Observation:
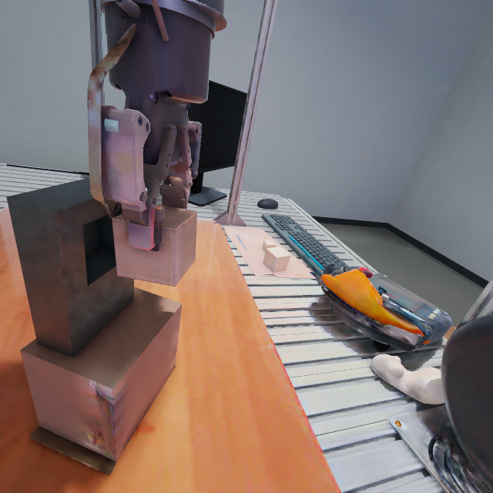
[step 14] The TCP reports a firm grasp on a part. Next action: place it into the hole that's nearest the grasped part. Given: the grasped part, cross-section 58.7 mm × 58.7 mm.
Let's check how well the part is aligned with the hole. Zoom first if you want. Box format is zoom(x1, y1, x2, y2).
zoom(20, 160, 190, 330)
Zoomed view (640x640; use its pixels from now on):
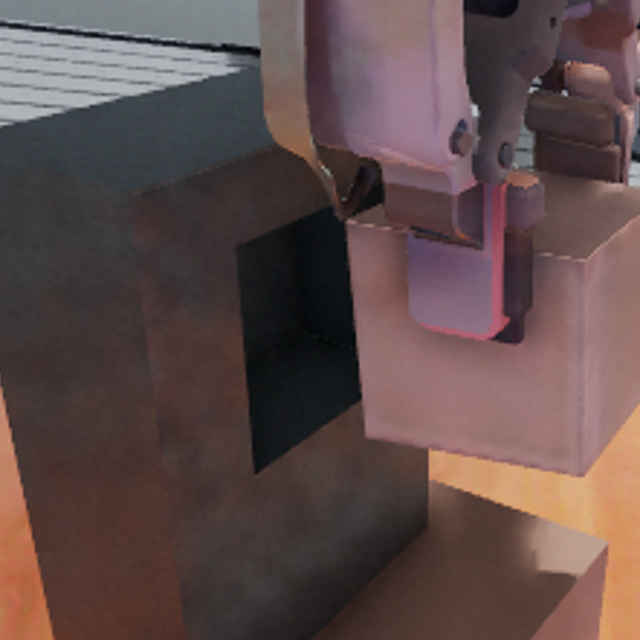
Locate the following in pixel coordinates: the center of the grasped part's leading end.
(420, 291)
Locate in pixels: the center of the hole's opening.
(335, 315)
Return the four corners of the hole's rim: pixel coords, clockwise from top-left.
(235, 246), (409, 171), (409, 365), (254, 475)
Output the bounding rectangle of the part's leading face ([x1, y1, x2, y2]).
[344, 160, 477, 438]
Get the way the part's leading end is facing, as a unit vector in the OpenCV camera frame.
[-0.98, -0.16, 0.10]
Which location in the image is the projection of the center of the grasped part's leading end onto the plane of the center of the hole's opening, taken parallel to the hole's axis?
(384, 280)
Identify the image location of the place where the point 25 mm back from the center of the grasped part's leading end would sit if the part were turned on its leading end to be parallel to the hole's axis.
(504, 317)
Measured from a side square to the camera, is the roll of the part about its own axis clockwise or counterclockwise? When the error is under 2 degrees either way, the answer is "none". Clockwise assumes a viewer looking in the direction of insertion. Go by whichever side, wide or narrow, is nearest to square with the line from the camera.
Counterclockwise
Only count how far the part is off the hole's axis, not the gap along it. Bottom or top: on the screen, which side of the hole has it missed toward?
top
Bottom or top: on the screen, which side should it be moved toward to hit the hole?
bottom
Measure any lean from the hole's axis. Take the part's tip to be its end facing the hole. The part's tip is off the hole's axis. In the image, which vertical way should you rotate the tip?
Up
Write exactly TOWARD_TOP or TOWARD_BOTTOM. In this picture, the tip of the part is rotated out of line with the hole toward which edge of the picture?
TOWARD_BOTTOM
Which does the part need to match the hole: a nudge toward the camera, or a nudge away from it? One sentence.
It needs a nudge toward the camera.
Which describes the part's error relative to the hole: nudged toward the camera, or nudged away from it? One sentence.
It's nudged away from the camera.
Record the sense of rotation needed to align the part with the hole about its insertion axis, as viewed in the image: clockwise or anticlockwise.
anticlockwise
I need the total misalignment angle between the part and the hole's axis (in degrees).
7
